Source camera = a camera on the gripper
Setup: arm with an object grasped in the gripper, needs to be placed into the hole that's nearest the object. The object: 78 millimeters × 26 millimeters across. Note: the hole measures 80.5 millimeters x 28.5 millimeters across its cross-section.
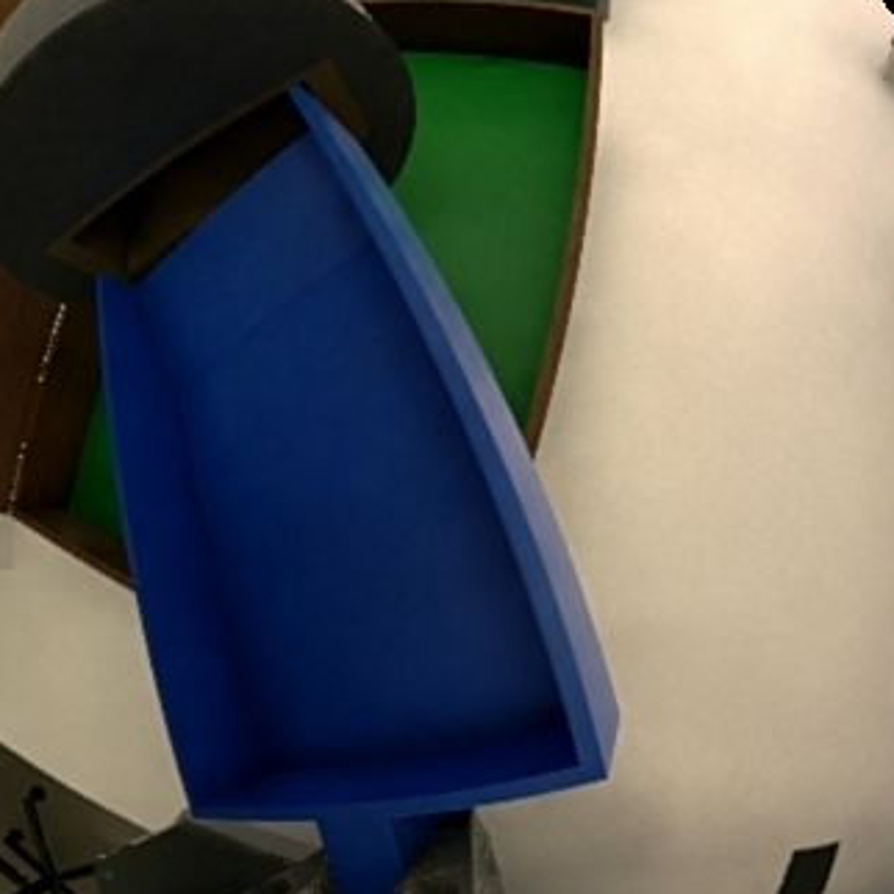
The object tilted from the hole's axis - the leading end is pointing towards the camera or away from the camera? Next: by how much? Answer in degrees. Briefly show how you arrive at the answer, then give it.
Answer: If it were straight, the object would be seen about 48° from end-on
It's seen about 39° from end-on
Its tail end leans 48 - 39 = 9° towards the camera, so its leading end points away from the camera
Answer: Away, 9 deg
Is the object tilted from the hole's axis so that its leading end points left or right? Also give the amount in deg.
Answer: Right, 2 deg
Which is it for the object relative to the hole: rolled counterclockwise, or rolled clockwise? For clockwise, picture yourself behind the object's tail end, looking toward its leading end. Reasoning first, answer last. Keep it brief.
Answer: Across its leading end, its midline runs from (130, 292) to (329, 113)
Matched to the hole, that would run from (111, 282) to (344, 132)
So it's rolled about 11° counterclockwise
Answer: Counterclockwise
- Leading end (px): (217, 207)
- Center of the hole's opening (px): (202, 183)
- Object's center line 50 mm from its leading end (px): (258, 348)
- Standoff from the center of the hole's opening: 13.8 mm
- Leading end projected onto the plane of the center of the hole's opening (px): (206, 174)
